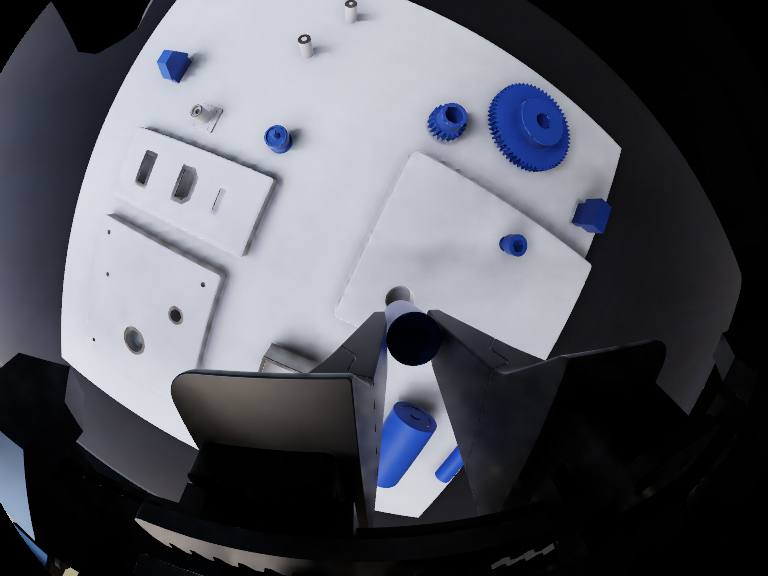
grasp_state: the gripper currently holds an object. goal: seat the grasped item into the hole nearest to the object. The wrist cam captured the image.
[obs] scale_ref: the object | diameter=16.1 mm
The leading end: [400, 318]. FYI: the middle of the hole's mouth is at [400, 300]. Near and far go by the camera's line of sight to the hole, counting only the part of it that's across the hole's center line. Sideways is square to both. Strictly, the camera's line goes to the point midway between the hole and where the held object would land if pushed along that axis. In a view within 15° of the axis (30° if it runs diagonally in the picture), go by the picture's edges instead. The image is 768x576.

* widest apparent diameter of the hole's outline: 29 px
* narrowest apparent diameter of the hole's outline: 28 px
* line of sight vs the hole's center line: 17°
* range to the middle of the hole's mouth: 17.3 cm
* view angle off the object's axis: 9°
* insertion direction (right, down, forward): [-0.10, -0.20, 0.97]
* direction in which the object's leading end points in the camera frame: [-0.02, -0.03, 1.00]
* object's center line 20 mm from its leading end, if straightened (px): [408, 333]
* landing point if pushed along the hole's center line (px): [390, 297]
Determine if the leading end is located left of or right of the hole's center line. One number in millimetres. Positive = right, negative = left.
-4.1
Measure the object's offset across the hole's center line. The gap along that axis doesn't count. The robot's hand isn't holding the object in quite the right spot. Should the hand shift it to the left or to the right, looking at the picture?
It should shift it to the right.
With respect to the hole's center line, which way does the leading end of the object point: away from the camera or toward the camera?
away
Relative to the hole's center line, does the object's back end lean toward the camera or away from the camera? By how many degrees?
toward, 11°
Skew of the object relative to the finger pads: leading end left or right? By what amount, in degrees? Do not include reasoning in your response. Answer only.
right, 1°
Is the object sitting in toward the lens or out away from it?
in
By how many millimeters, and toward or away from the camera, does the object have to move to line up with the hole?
4.4 mm away from the camera.
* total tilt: 11°
